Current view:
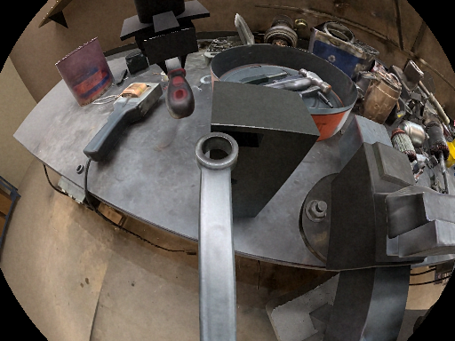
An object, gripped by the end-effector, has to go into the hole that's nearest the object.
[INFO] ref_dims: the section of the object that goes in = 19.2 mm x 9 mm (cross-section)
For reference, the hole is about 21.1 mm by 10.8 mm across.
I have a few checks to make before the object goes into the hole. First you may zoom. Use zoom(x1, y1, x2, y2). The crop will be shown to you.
zoom(120, 100, 330, 310)
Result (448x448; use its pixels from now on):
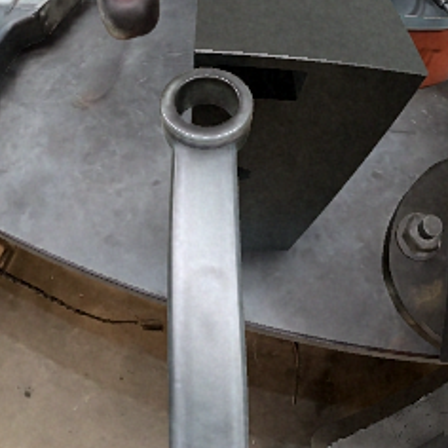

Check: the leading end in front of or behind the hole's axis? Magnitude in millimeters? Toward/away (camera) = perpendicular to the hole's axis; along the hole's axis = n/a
3.2 mm in front

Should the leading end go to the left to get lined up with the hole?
no

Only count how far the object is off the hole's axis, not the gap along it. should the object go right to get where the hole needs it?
yes
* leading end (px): (207, 80)
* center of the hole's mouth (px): (259, 83)
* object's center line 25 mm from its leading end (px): (205, 177)
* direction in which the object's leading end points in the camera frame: [-0.02, -0.84, 0.54]
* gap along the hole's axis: 1.1 mm
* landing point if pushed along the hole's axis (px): (207, 76)
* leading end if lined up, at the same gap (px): (260, 87)
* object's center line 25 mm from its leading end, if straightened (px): (205, 178)
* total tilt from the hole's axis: 0.7 degrees
